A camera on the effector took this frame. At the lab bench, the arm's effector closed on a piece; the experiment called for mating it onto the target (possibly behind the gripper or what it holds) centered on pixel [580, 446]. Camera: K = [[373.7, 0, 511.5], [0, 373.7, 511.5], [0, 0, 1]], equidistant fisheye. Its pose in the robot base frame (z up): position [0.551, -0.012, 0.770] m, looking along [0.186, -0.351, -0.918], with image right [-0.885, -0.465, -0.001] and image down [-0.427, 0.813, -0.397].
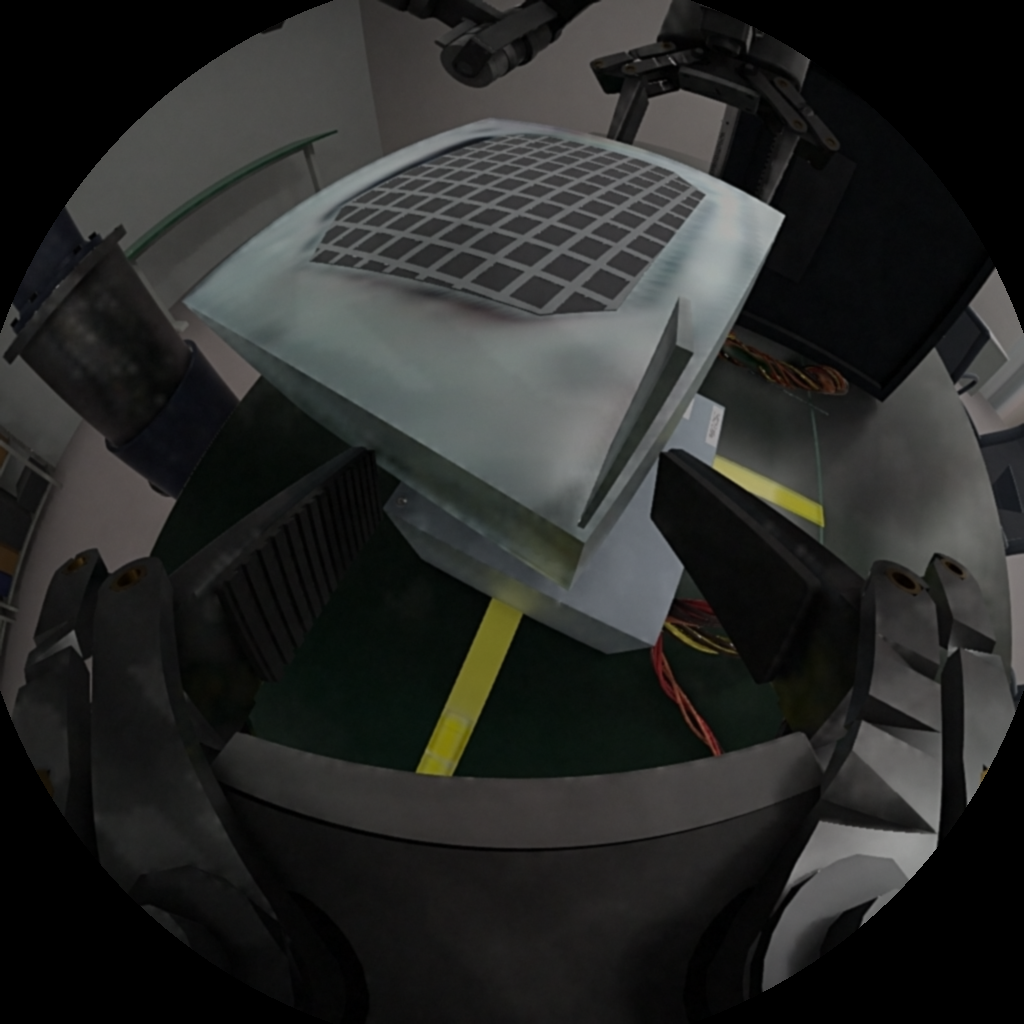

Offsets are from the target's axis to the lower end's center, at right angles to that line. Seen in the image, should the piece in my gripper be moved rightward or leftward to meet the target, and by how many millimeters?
Rightward, 33.5 mm
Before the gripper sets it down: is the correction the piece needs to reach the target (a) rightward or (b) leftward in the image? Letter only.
a
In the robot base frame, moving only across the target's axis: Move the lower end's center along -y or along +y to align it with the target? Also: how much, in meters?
+y, 0.0077 m
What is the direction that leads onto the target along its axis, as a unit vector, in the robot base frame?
[0.00, 0.00, -1.00]
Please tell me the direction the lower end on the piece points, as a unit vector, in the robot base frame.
[0.04, -0.10, -0.99]
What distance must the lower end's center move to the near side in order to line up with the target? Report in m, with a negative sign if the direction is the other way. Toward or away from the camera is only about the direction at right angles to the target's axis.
0.0191
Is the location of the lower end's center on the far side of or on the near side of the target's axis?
far side
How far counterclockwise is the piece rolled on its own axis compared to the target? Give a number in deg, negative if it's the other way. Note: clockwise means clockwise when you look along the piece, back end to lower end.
-6
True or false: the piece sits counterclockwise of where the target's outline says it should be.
False.
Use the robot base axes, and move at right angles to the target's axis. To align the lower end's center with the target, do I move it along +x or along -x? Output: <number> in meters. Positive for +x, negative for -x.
-0.0378
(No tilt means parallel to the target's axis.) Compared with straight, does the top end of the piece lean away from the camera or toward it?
toward
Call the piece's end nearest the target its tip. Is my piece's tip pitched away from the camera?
Yes.
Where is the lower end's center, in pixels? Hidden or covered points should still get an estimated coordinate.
(522,360)
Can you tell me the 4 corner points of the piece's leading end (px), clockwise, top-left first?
(305,413), (492,241), (713,341), (573,597)
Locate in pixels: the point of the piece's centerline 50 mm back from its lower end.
(523,274)
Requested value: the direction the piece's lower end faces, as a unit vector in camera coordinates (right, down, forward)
[0.01, 0.29, 0.96]
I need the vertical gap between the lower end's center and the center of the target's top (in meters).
0.0358 m
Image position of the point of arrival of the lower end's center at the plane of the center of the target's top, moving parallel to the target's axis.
(521,408)
